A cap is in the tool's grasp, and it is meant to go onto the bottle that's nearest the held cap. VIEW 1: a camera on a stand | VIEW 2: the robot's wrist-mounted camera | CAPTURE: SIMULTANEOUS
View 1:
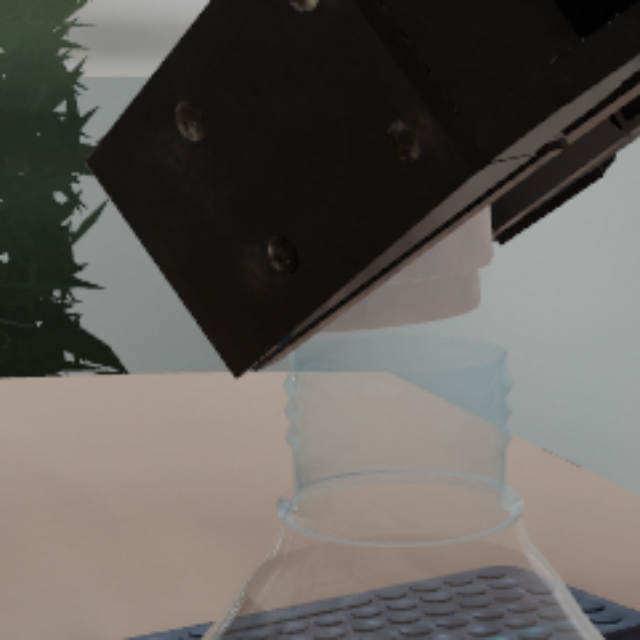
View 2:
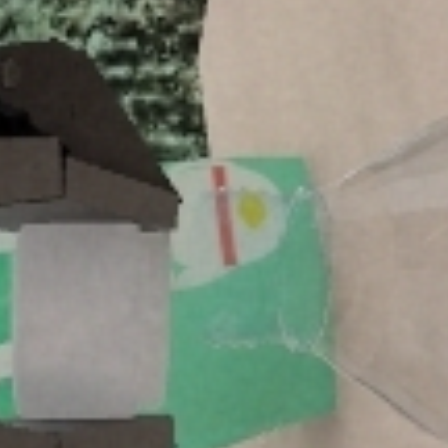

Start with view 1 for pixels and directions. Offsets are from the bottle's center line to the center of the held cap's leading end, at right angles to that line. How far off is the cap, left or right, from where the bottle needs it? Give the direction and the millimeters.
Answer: 5.6 mm left
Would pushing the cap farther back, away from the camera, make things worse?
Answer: No
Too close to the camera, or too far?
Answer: Too close.
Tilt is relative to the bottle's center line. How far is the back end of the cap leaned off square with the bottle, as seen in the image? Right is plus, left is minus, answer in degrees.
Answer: -3°
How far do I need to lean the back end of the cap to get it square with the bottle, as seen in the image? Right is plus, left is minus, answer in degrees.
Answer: 3°
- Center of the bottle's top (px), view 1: [399, 371]
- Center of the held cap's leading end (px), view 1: [349, 313]
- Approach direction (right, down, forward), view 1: [0.01, 0.98, 0.21]
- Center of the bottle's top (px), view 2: [211, 266]
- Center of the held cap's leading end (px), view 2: [161, 320]
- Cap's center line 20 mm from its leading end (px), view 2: [42, 320]
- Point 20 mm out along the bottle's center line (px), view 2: [92, 264]
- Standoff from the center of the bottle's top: 7.9 mm
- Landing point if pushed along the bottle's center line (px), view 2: [206, 320]
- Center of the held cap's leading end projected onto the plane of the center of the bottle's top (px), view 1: [350, 384]
